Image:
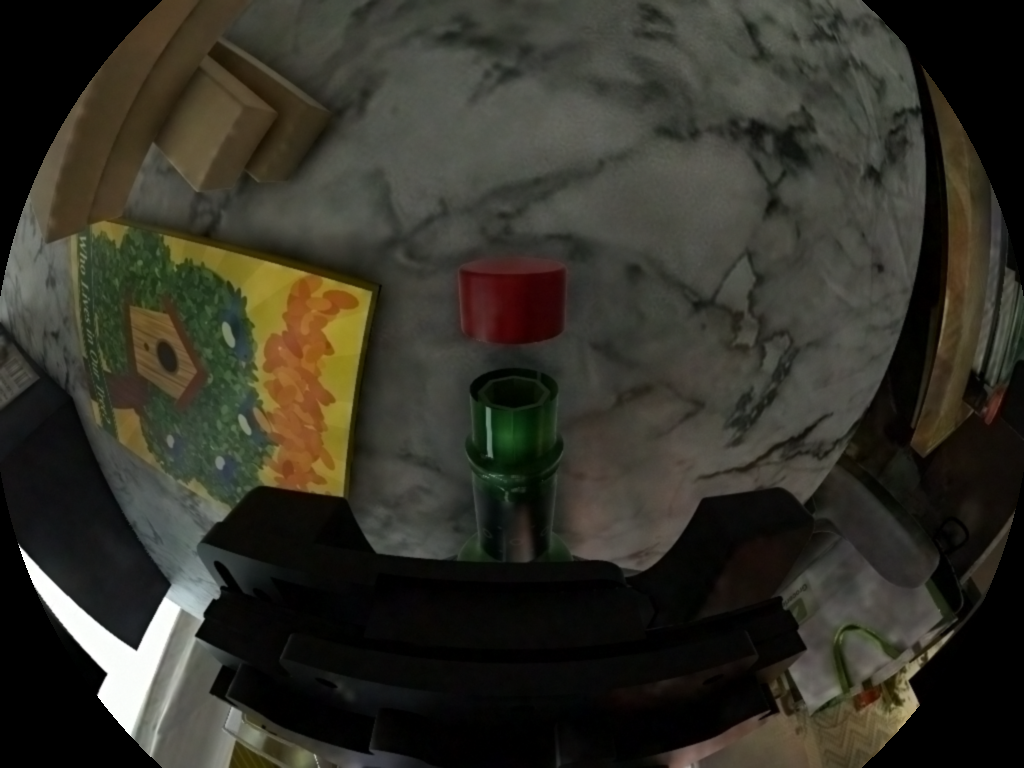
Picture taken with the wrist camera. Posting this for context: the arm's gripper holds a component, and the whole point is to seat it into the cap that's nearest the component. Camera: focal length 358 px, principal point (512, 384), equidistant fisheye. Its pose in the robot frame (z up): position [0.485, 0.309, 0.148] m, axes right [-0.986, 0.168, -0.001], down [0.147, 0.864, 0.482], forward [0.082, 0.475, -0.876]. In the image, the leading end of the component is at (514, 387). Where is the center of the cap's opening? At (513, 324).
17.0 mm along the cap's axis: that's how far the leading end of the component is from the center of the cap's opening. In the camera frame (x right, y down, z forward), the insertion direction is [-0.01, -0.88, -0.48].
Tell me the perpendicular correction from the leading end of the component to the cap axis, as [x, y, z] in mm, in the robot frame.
[-0.1, 0.0, 1.6]

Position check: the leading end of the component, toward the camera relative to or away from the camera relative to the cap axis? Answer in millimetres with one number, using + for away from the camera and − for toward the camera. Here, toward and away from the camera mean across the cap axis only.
2

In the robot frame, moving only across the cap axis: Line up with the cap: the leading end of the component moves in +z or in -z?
+z

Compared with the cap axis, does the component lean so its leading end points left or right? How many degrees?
0°

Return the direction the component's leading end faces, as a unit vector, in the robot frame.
[-0.16, -0.99, -0.01]

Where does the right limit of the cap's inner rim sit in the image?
(563, 324)

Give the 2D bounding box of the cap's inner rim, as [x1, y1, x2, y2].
[463, 310, 563, 343]

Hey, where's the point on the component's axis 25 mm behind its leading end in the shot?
(514, 463)

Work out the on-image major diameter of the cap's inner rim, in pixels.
100

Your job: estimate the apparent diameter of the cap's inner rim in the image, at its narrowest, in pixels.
33

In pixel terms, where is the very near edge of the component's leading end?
(514, 411)

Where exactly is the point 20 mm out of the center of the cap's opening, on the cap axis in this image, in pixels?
(514, 400)

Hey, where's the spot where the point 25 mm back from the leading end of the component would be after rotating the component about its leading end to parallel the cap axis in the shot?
(514, 462)

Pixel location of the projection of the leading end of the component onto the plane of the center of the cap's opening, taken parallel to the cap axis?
(513, 322)

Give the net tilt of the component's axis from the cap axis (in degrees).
1
